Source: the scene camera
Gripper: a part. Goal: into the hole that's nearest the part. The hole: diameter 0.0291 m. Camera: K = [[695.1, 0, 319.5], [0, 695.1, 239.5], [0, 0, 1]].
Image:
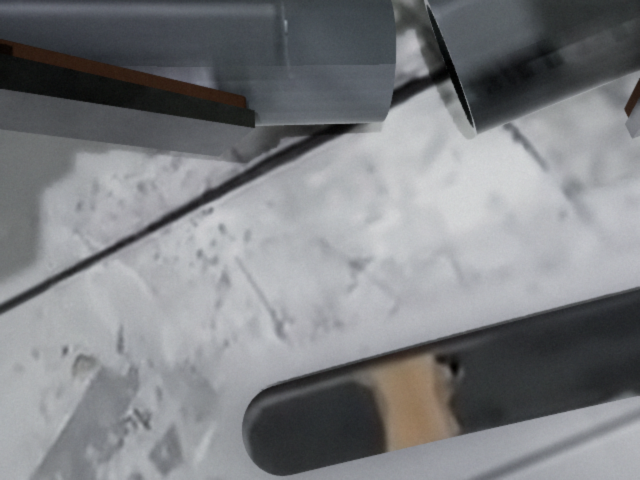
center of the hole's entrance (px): [452, 66]
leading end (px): [382, 59]
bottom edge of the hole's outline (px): [475, 127]
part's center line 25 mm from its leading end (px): [265, 58]
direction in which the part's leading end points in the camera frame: [0.99, -0.02, 0.12]
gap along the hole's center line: 13.5 mm
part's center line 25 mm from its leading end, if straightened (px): [277, 105]
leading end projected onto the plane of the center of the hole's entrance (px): [441, 32]
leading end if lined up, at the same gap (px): [395, 90]
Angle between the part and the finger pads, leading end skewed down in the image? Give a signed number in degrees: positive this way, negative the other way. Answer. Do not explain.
0
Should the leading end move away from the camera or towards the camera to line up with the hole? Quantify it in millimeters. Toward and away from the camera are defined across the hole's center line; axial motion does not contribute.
Hard to tell from this view: probably between 2.0 mm away and 17.0 mm away. I'd look again from closer, or from another side.
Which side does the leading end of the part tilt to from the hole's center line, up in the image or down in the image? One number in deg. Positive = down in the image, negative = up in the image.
23
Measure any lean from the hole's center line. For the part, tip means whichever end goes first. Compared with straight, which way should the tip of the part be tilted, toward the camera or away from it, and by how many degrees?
Toward the camera, 15°
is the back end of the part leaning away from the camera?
no
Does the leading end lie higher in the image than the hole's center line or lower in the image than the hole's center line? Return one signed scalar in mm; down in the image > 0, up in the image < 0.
-7.4
